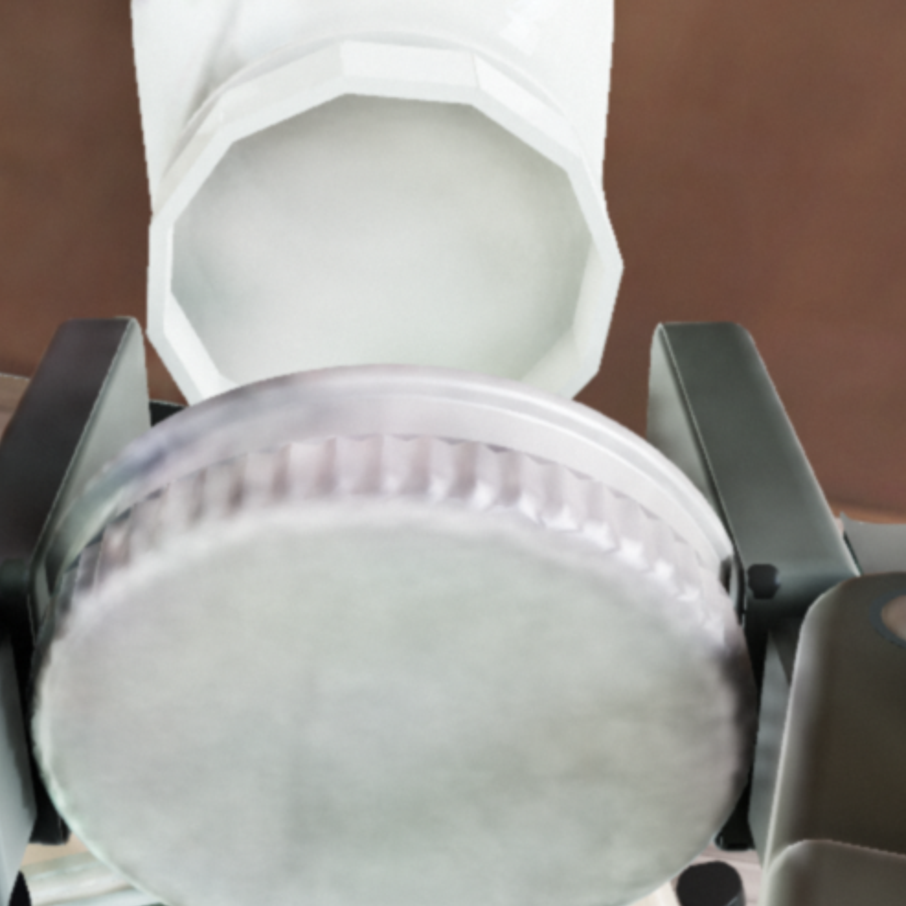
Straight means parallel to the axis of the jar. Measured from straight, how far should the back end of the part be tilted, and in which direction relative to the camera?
4°, toward the camera
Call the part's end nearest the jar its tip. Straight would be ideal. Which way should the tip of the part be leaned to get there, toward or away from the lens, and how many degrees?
Away from the lens, 4°
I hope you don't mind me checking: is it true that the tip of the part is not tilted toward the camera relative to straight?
No
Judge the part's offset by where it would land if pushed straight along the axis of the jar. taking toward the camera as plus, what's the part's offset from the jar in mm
-3.7 mm
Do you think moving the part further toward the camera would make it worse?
No
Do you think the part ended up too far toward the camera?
No
